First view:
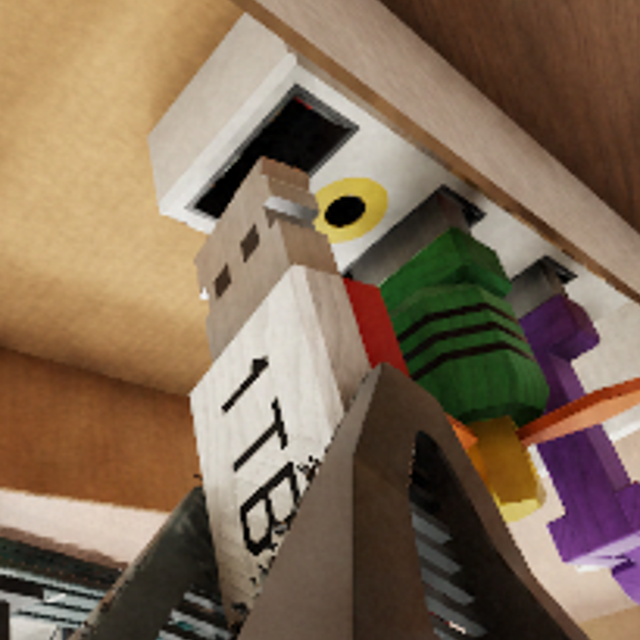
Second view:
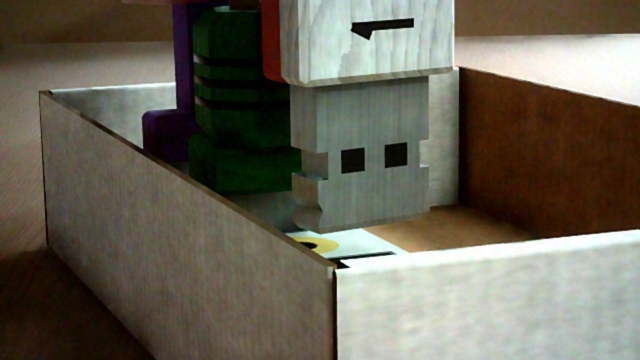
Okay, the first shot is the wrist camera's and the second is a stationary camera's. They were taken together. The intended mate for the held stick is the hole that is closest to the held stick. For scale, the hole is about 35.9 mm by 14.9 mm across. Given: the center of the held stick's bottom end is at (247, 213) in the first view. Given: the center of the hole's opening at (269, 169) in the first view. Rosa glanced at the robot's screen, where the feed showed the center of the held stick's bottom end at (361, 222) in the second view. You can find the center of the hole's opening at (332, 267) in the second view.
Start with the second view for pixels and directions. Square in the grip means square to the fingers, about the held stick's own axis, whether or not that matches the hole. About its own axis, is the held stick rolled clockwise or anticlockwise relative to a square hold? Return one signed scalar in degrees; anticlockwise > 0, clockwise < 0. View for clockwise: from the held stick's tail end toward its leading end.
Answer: +10

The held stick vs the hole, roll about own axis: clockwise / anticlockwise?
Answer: Anticlockwise

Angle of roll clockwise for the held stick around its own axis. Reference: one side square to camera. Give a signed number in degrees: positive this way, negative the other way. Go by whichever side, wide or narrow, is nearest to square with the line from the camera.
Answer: -33

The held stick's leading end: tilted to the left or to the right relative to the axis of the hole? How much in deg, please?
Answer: 0°

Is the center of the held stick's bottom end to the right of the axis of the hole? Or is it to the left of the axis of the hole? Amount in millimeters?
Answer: 7.7 mm right

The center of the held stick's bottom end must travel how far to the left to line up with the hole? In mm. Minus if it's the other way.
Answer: +7.7

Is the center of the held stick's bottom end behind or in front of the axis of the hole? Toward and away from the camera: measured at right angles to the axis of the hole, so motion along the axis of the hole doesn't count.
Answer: In front

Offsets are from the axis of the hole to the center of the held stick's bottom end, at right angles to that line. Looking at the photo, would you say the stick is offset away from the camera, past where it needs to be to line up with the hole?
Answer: No
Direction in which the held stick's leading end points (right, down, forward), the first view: [-0.19, -0.83, 0.52]
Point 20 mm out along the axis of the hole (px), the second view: (331, 192)
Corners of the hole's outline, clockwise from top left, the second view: (250, 267), (387, 253), (415, 267), (273, 283)
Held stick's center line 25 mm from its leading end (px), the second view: (360, 127)
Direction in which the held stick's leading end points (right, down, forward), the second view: [0.02, 0.98, 0.19]
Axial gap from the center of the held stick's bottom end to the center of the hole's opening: 12.3 mm
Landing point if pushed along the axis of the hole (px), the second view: (362, 269)
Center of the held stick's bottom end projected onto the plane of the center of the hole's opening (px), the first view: (238, 178)
